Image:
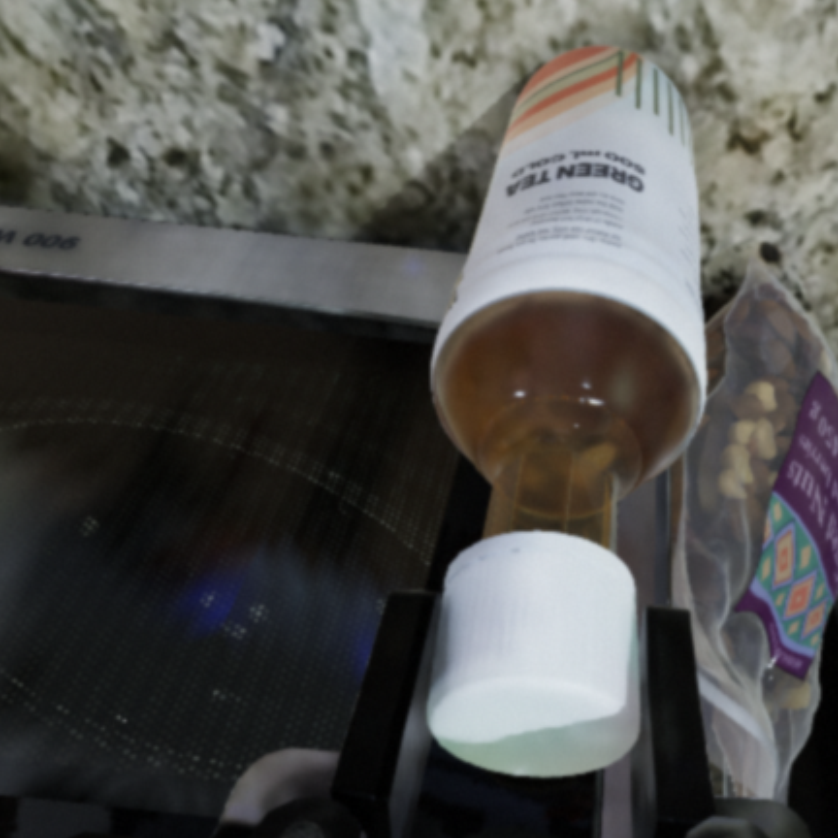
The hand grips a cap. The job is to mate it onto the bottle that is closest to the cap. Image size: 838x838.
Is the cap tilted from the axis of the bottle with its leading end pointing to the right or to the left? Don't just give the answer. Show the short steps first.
Leading end at (539, 590)
20 mm back along its center line: (529, 706)
If it were straight, that would be at (526, 700)
The difference has a component of 3.7 px to the right
At about 7.05 px/mm, that's 3.7 / 7.05 = 0.5 mm
Its rear end leans asin(0.5 / 20) = 1° that way, so its leading end points to the left
Answer: left
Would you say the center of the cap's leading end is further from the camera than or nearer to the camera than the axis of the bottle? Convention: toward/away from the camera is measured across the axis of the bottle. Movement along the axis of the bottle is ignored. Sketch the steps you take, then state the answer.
Leading end at (539, 590), bottle at (547, 575)
Gap along the axis ≈ 16.4 mm
Pushed straight on, it lands at (549, 515)
Its miss has a component of 59.4 px nearer to the camera
Scale that way ≈ 3.76 px/mm
Offset = 59.4 / 3.76 = 15.8 mm
Answer: nearer
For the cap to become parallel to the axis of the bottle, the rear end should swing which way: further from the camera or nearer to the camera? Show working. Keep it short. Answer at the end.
Leading end at (539, 590)
20 mm back along its center line: (529, 706)
If it were straight, that would be at (526, 700)
The difference has a component of 6.5 px further from the camera
At about 3.83 px/mm, that's 6.5 / 3.83 = 1.7 mm
Its rear end leans asin(1.7 / 20) = 5° that way, so its leading end points nearer to the camera
Answer: nearer
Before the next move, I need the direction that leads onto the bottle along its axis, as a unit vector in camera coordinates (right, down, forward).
[0.07, -0.69, 0.72]
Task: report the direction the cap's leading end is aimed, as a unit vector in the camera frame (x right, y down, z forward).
[0.05, -0.75, 0.66]
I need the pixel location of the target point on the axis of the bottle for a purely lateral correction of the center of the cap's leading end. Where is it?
(538, 649)
